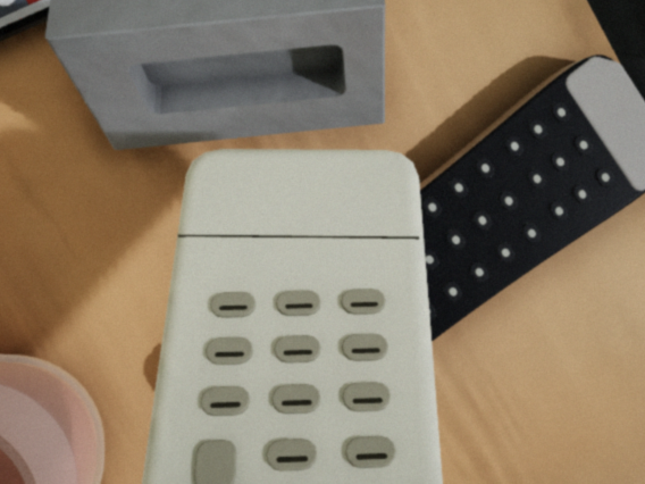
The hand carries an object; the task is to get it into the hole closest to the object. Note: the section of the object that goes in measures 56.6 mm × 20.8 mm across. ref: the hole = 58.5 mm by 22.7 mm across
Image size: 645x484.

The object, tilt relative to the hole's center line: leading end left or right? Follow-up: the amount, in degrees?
right, 5°

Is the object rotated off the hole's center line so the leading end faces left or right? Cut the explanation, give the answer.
right

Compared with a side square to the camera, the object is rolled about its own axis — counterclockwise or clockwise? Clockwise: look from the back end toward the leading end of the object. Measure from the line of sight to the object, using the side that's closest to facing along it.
counterclockwise

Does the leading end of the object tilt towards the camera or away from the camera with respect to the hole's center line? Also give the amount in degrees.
away, 5°

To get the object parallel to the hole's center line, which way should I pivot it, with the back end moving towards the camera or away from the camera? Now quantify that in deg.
away, 5°

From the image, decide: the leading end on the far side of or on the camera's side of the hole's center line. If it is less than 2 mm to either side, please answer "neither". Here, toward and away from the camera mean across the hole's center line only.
camera's side

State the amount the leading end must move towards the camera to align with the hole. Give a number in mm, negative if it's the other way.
-3.9

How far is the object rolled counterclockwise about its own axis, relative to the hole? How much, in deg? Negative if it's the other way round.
-4

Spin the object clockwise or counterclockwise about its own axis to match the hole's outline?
counterclockwise
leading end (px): [304, 169]
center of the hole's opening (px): [241, 81]
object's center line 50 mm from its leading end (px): [299, 352]
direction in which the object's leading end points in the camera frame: [-0.02, -0.83, 0.56]
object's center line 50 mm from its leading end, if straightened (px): [317, 359]
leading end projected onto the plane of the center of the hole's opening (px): [296, 70]
